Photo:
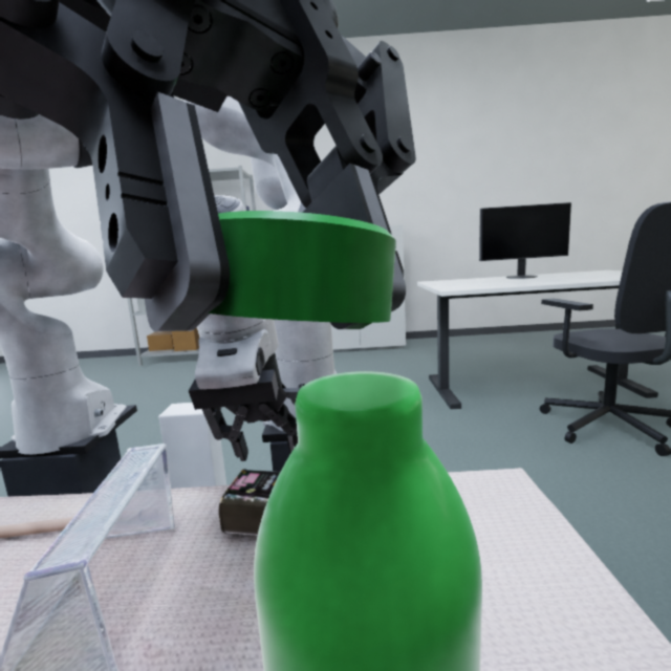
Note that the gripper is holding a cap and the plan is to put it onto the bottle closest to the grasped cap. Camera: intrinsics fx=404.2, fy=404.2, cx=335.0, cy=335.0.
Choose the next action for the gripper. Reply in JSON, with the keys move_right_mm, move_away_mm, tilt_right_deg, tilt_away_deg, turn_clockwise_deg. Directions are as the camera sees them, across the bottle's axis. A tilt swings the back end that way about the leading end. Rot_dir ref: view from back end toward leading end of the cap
{"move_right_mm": 13.5, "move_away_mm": 18.6, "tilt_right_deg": -7, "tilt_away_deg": -6, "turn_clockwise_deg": 0}
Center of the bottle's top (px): (357, 389)
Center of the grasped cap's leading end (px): (295, 314)
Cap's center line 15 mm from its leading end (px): (298, 242)
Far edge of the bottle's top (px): (353, 371)
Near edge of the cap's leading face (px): (287, 320)
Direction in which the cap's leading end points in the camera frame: [-0.06, 0.99, 0.10]
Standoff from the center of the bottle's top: 24.3 mm
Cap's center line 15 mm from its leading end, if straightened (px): (289, 241)
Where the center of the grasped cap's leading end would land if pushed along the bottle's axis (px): (304, 421)
